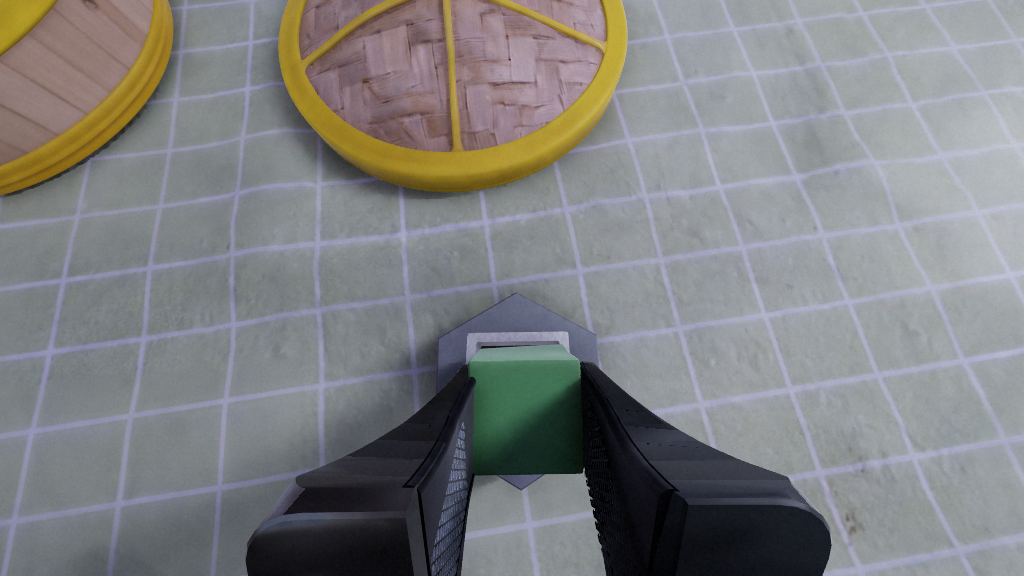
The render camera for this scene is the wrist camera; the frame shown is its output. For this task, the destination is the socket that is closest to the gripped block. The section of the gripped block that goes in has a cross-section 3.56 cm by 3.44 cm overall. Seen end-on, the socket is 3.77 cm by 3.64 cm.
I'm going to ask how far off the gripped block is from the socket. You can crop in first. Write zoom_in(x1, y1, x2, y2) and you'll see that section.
zoom_in(450, 290, 640, 480)
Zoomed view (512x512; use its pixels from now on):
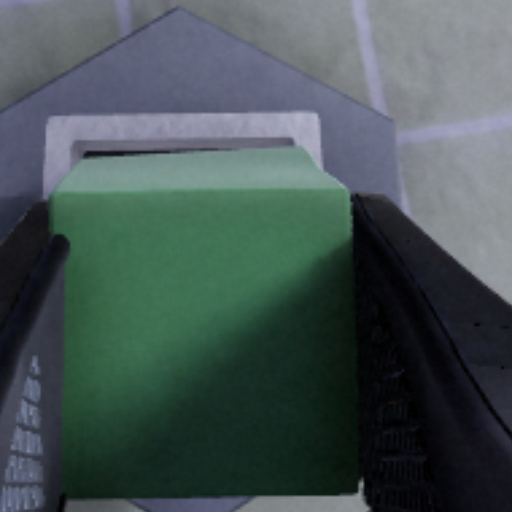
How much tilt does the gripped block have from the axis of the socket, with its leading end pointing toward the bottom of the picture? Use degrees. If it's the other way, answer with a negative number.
-12
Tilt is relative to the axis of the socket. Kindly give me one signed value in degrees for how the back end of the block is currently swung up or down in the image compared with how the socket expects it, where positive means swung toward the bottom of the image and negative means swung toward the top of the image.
+12°
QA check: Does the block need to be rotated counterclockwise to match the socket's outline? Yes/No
No
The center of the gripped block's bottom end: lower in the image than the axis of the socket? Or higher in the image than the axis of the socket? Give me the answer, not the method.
Lower
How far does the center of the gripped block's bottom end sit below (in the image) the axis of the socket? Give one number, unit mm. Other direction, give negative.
1.4
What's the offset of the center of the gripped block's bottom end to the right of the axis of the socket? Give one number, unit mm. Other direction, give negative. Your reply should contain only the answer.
1.7
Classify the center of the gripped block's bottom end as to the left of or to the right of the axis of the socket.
Right
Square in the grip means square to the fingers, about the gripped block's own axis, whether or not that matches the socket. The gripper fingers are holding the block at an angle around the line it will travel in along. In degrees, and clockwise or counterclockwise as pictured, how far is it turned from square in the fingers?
2 degrees, counterclockwise
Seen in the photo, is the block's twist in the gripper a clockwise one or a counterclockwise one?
It's a counterclockwise twist.
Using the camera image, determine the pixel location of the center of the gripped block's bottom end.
(197, 264)
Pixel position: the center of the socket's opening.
(184, 253)
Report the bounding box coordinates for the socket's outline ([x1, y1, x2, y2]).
[64, 135, 309, 379]
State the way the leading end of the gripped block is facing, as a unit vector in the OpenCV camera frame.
[0.01, 0.05, 1.00]
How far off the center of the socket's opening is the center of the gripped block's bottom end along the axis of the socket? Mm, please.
Hard to tell from nearly end-on: roughly 3 to 19 mm. A look from the side would help.
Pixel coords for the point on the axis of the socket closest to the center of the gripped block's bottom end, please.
(185, 255)
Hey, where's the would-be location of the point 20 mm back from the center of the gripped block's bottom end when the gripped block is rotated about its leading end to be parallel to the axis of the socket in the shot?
(202, 271)
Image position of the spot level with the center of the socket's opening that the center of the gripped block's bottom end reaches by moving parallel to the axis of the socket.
(195, 263)
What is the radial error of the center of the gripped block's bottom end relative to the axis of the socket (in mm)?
2.2
